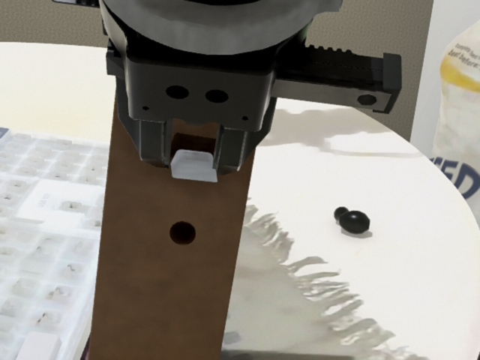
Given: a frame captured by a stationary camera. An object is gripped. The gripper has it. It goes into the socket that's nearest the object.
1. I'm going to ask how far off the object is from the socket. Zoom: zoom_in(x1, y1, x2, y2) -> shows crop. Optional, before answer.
zoom_in(140, 90, 260, 210)
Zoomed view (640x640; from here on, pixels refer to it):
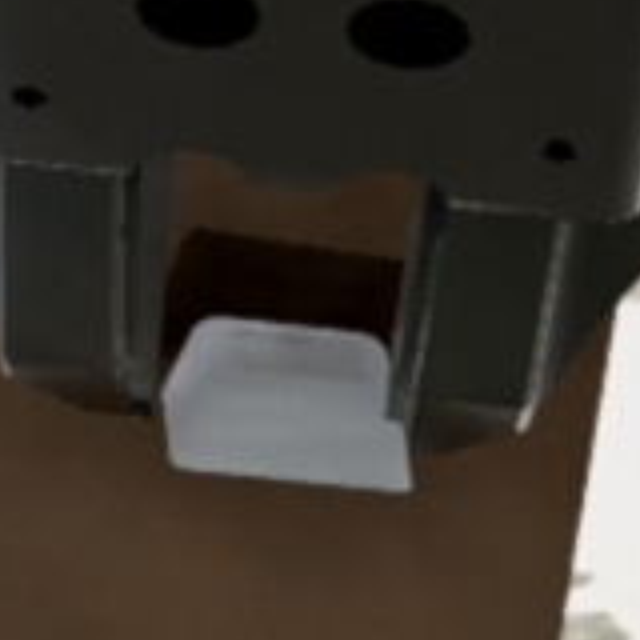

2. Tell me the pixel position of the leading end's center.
(282, 361)

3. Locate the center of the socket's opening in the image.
(291, 312)

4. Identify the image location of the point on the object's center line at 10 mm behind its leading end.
(292, 408)

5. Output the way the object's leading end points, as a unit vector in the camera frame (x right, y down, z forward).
[-0.12, -0.34, 0.93]

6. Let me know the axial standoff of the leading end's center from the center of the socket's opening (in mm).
8.3

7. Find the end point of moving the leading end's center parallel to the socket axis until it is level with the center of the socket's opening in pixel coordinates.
(291, 321)

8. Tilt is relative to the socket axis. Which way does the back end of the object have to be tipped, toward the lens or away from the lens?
Away from the lens

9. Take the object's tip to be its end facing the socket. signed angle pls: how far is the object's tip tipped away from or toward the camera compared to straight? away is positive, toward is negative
+4°

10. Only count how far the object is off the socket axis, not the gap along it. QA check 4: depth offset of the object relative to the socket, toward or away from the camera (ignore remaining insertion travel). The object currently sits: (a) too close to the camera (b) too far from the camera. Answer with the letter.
b

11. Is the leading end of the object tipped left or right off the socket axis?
Left

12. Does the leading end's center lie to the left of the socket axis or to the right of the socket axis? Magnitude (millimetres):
0.2 mm right

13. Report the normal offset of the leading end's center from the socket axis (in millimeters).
0.6
